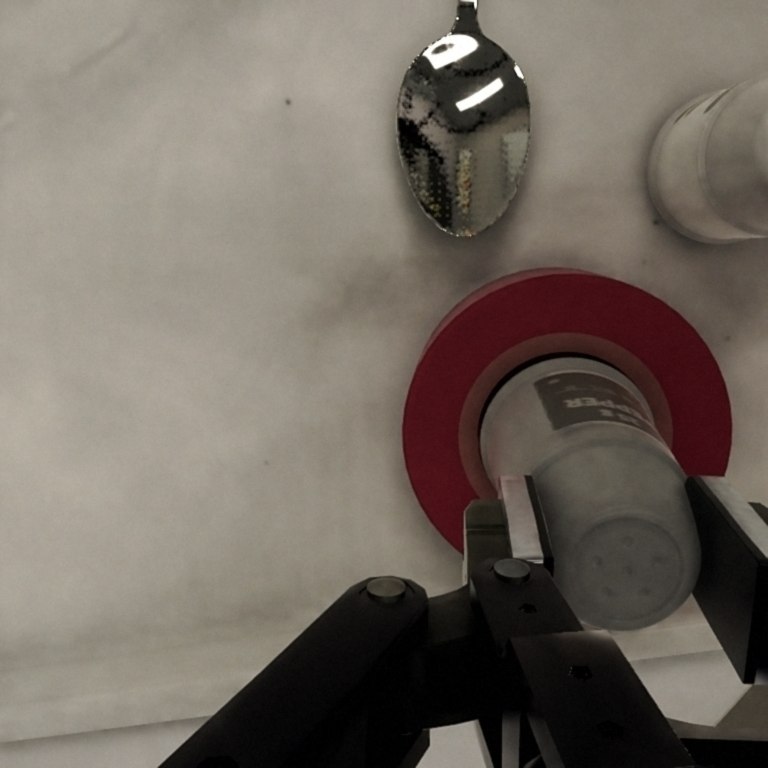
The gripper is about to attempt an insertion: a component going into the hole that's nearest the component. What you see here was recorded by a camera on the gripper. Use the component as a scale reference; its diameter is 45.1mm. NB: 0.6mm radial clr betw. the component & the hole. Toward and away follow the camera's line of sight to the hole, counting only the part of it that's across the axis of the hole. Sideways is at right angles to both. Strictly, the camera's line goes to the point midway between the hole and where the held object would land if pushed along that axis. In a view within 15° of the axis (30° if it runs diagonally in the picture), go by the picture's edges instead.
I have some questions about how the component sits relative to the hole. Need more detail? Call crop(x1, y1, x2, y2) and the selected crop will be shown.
crop(390, 320, 750, 680)
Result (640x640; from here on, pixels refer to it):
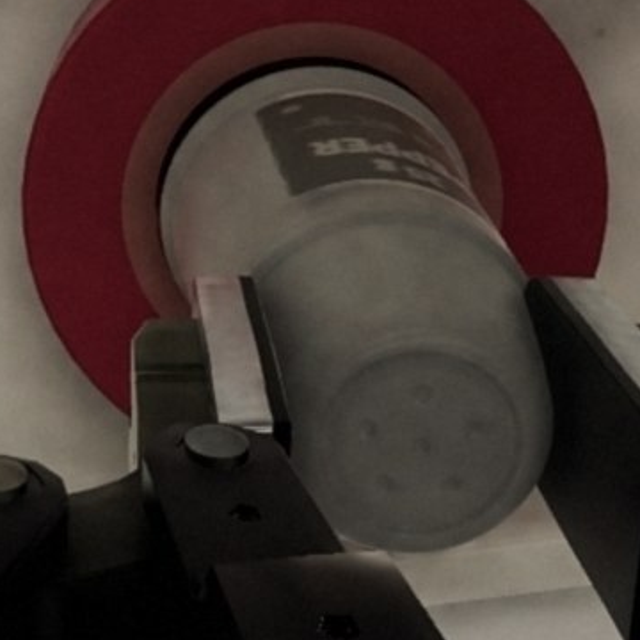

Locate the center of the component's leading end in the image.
[313, 213]

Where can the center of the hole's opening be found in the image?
[309, 208]

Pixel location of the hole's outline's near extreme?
[242, 72]

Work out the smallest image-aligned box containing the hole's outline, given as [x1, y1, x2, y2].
[155, 57, 466, 354]

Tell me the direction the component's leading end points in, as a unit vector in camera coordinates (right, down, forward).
[0.07, -0.25, 0.97]

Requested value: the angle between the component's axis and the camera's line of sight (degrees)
20

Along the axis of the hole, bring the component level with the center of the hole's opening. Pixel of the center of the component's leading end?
[310, 207]

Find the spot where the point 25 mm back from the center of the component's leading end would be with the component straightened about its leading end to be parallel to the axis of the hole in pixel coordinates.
[336, 260]

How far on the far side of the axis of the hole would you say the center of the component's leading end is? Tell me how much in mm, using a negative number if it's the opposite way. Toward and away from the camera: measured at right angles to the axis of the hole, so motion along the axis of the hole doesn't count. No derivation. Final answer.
-0.1

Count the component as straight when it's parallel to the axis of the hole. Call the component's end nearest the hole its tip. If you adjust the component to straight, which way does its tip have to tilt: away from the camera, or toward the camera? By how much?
Away from the camera, 4 degrees

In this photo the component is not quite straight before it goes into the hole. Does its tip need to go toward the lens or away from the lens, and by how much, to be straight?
Away from the lens, 4°

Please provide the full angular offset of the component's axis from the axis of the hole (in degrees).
4
